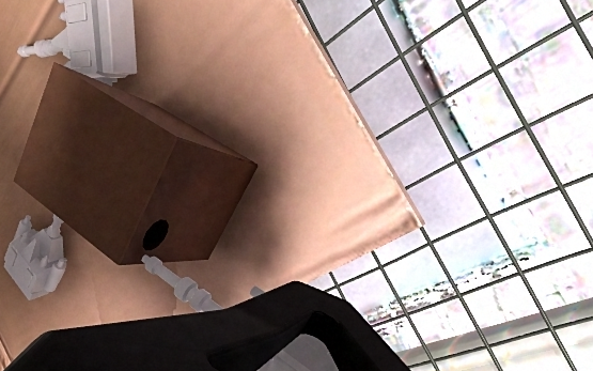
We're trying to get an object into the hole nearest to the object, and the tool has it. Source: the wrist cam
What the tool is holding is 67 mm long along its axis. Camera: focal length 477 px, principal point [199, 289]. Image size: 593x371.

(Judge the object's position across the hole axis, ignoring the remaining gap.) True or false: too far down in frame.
True
